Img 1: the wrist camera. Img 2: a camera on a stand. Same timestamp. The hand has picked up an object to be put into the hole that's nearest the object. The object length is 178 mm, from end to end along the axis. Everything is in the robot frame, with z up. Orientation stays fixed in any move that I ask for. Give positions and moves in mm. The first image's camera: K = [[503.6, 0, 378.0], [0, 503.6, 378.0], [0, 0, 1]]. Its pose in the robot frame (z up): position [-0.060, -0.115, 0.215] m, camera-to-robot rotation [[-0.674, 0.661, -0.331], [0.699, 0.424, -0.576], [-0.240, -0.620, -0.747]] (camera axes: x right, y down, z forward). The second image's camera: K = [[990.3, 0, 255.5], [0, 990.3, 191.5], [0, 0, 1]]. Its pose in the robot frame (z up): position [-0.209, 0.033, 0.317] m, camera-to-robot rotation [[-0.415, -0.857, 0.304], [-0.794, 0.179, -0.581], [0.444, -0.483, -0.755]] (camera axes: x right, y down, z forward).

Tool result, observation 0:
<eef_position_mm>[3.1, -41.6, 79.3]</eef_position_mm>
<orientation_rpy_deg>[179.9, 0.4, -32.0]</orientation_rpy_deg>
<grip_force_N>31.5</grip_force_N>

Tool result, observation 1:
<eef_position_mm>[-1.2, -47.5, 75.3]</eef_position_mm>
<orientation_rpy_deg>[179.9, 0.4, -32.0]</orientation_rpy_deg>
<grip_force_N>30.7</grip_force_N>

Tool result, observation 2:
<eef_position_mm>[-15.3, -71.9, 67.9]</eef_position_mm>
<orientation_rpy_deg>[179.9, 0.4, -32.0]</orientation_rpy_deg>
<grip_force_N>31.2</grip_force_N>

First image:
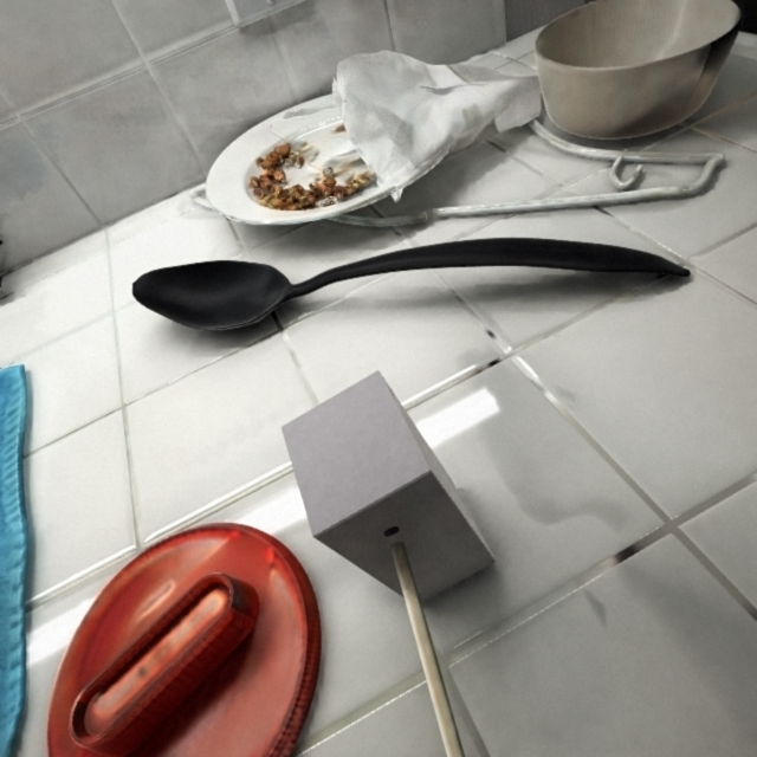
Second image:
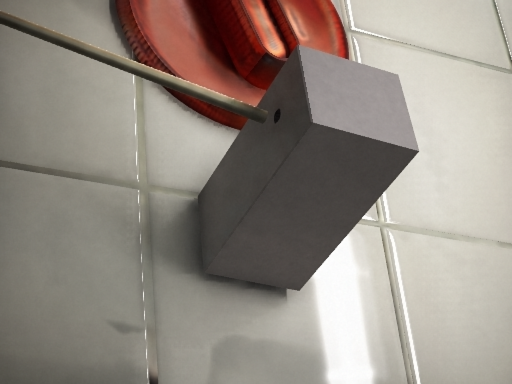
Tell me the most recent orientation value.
[179.9, 0.4, -32.0]
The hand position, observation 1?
[-1.2, -47.5, 75.3]
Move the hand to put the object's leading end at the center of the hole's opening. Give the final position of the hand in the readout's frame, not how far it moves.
[-16.9, -75.1, 70.6]
